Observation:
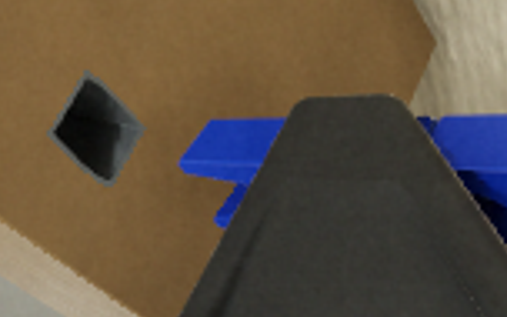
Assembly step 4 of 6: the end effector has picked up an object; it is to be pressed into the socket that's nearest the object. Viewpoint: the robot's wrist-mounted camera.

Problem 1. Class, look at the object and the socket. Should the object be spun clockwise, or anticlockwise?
anticlockwise
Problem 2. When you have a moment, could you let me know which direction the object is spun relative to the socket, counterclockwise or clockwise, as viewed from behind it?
Clockwise
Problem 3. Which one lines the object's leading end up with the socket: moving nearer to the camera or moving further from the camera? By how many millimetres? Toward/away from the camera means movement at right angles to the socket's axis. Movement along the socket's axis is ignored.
Nearer, 3 mm
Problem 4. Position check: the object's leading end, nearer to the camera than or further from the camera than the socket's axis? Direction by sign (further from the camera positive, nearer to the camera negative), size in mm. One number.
3
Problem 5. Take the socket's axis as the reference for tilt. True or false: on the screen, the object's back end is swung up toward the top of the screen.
True
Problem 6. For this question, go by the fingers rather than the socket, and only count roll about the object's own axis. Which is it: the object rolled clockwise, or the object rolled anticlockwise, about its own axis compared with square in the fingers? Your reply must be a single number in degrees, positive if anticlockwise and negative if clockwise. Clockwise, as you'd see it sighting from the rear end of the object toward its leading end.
-16.5
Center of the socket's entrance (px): [98, 131]
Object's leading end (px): [212, 173]
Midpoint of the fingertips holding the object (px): [377, 131]
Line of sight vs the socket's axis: 40.7°
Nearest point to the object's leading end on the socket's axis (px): [197, 149]
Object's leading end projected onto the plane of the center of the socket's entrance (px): [114, 153]
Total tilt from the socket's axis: 8.0°
